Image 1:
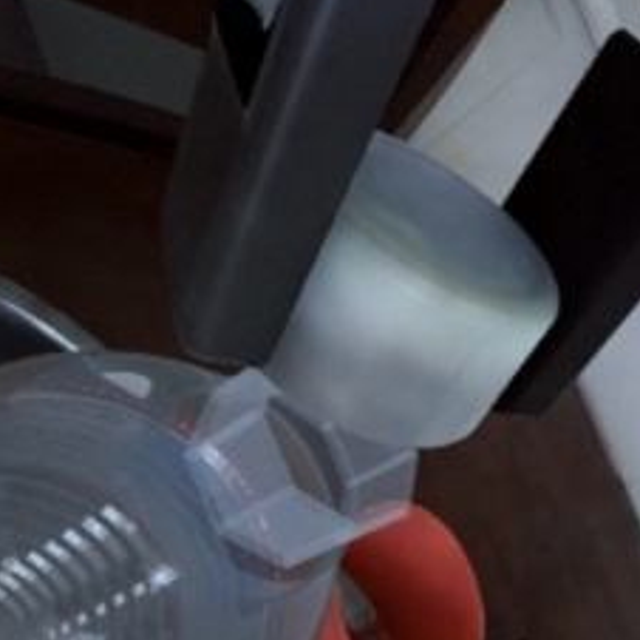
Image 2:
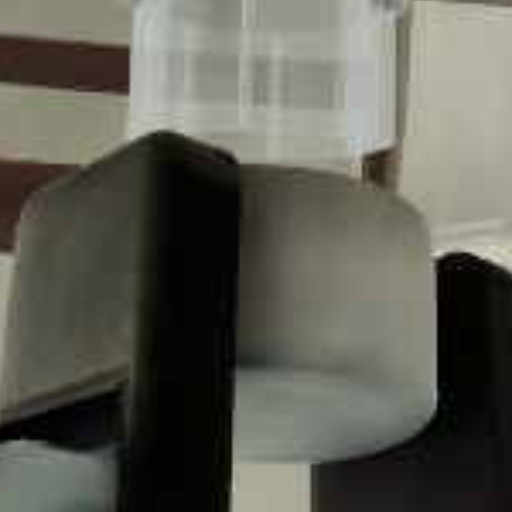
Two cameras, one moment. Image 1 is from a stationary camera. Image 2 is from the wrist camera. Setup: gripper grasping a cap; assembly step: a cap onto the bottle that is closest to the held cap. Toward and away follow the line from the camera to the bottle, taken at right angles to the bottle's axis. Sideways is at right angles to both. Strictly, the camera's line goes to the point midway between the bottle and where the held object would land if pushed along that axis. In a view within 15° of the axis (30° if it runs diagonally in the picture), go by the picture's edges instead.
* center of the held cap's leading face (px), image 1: (364, 343)
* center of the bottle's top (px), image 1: (345, 435)
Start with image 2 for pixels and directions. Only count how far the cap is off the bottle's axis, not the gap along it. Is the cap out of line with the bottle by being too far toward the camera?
Yes
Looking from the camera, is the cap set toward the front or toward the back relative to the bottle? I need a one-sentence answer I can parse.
It is set toward the front.
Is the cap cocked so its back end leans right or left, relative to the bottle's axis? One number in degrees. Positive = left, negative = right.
0
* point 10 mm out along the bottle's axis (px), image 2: (256, 251)
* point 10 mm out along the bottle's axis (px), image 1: (405, 401)
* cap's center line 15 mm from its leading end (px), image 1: (431, 229)
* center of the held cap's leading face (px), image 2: (259, 240)
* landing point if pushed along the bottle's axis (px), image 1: (309, 379)
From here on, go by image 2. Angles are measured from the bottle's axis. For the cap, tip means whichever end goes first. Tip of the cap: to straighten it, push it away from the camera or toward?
Toward
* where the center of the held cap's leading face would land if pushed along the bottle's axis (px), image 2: (262, 134)
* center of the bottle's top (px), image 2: (258, 144)
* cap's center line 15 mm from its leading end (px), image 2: (256, 402)
